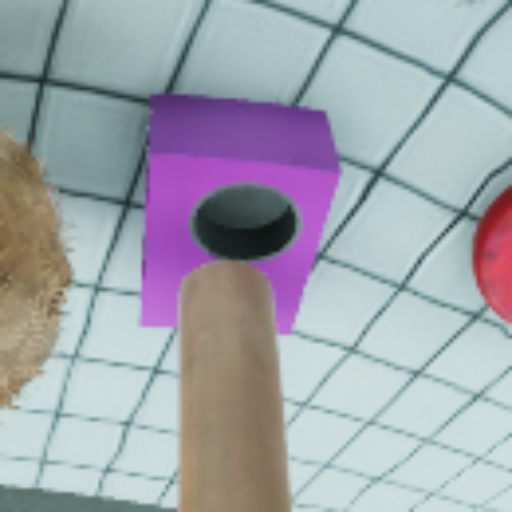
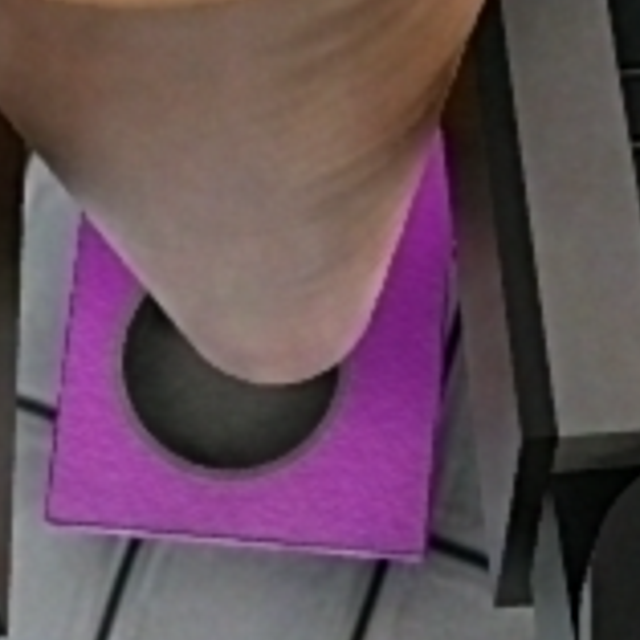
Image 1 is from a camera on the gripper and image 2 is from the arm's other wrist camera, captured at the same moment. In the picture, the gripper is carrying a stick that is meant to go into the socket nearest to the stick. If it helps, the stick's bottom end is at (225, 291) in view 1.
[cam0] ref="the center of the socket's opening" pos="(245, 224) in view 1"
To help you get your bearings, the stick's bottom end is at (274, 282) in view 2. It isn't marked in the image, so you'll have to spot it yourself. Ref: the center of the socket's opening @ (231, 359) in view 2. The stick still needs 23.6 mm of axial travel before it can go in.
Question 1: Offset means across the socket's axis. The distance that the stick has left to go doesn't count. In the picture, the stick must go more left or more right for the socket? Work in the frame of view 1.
More right

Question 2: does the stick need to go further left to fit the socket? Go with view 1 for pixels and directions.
no

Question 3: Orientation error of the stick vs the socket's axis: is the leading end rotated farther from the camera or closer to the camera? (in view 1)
farther

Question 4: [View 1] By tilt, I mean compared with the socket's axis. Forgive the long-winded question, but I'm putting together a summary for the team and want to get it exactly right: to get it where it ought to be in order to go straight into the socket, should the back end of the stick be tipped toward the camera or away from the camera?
Away

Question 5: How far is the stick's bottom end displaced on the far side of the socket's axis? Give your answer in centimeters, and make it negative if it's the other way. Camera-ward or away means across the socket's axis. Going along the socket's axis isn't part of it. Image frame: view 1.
0.73
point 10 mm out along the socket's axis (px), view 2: (229, 351)
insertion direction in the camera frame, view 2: [-0.03, 0.23, 0.97]
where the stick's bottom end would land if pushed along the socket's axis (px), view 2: (277, 304)
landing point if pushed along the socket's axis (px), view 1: (223, 242)

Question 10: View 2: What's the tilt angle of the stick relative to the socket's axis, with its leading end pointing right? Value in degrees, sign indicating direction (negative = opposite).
-0.2

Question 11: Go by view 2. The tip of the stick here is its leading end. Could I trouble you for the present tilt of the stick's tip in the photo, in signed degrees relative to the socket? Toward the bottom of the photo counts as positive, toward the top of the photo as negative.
-2.8°

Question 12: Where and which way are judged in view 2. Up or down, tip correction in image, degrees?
Down 2.8°

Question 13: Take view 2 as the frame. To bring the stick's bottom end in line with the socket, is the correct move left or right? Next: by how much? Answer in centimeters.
0.65 cm left
